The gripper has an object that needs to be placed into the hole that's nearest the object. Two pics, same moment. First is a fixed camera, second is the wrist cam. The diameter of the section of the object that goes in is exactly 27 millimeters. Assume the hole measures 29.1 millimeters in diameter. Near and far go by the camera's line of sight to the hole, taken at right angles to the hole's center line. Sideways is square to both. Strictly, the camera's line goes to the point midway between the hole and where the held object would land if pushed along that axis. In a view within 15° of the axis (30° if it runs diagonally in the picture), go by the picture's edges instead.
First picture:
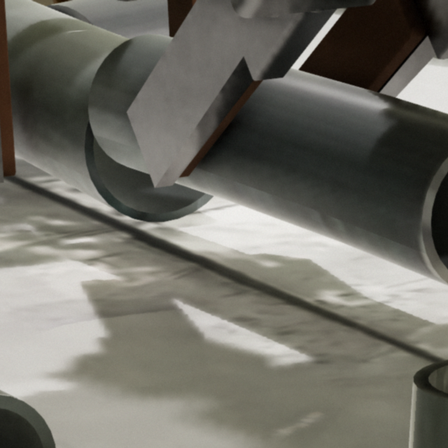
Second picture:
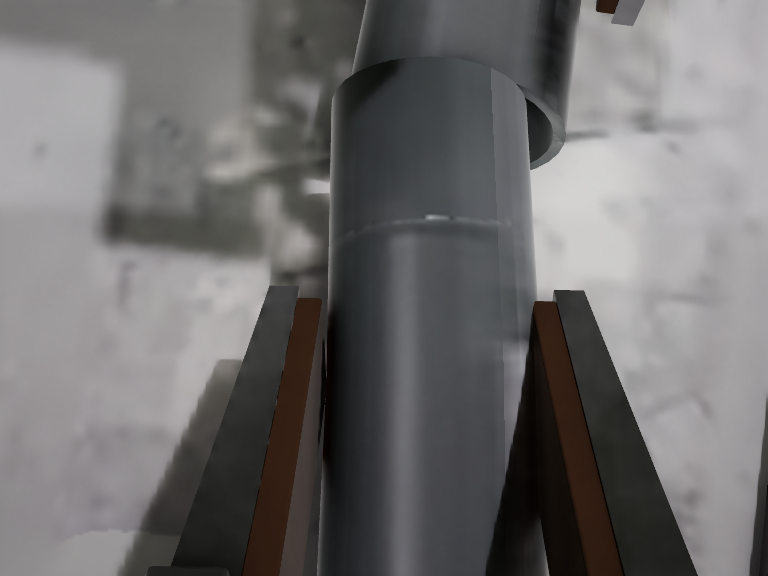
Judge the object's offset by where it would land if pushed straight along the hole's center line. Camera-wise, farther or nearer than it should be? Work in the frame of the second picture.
Nearer

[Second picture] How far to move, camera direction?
8.6 mm away from the camera.

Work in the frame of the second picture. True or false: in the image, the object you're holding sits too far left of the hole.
True

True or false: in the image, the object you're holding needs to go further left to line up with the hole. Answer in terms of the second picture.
False

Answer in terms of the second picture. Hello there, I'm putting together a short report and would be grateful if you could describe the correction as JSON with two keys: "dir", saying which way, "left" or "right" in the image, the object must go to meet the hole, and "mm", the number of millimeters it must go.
{"dir": "right", "mm": 3.9}

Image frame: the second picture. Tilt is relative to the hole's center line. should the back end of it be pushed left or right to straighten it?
left
